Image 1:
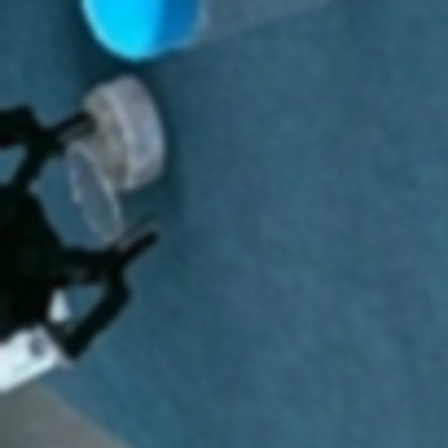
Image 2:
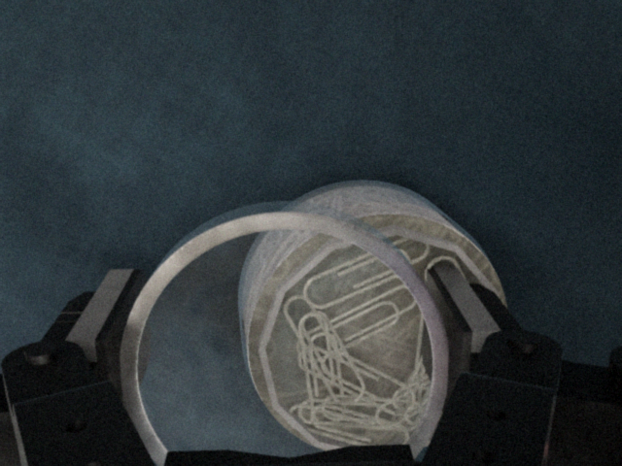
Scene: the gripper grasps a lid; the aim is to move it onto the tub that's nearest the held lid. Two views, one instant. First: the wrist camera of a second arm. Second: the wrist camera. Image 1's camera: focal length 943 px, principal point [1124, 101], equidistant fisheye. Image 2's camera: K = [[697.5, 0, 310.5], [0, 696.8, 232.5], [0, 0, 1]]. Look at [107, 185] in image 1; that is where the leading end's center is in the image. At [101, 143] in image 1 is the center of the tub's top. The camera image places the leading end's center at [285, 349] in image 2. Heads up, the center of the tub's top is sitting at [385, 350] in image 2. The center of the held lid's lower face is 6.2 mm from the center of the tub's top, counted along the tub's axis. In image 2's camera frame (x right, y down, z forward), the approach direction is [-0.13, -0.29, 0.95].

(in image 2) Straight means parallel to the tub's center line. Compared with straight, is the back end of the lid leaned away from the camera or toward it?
Toward the camera
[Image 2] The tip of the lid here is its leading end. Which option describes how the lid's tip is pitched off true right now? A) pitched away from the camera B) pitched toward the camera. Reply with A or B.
A
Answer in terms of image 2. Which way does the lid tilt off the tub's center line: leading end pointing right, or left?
right
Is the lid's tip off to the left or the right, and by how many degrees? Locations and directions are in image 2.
The right, 3°
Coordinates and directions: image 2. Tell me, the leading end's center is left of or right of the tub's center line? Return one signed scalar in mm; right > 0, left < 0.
-19.4
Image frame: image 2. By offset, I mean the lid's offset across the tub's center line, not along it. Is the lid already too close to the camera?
Yes
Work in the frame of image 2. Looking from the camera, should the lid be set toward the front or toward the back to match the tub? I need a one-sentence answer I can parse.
It should be set toward the back.
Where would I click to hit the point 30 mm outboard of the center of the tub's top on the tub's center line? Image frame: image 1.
[63, 161]
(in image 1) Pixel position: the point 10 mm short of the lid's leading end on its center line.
[95, 193]
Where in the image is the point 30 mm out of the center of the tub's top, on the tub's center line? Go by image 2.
[425, 426]
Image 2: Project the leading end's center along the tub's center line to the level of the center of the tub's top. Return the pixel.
[282, 336]
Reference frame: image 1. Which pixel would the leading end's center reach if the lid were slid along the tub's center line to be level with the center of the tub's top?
[114, 181]
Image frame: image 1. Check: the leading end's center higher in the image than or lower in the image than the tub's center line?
lower
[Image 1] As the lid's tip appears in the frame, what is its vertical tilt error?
Tip tilted up
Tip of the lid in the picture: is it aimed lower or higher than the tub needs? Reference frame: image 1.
higher
